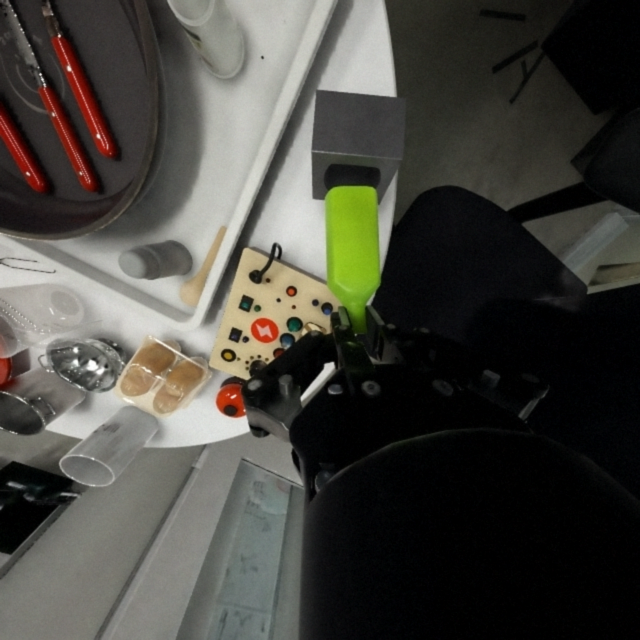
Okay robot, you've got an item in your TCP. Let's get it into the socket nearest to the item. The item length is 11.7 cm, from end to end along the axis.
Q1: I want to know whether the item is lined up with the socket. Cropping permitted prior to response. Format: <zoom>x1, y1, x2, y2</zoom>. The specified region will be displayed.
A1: <zoom>170, 120, 470, 420</zoom>
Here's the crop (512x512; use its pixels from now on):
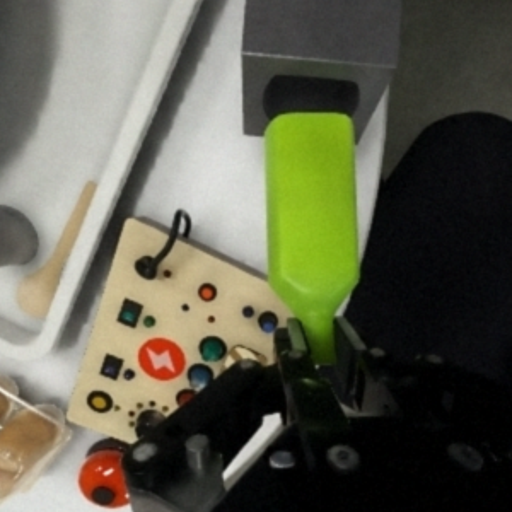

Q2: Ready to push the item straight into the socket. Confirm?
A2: Not yet. Swing the item's rear end 6 degrees to the left, pivoting on its leading end. Then push it straight in.

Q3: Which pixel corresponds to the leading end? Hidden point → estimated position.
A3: (307, 134)

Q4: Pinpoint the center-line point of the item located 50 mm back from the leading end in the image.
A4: (311, 229)

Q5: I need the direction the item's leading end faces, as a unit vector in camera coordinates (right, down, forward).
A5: [-0.02, -1.00, 0.08]

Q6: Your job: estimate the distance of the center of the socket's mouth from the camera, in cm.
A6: 21.4 cm

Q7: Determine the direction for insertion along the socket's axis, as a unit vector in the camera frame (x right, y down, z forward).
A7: [0.08, -1.00, 0.06]

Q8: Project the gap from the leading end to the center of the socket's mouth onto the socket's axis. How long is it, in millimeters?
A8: 16.3 mm

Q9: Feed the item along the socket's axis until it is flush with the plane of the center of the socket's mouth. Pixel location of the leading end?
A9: (309, 103)
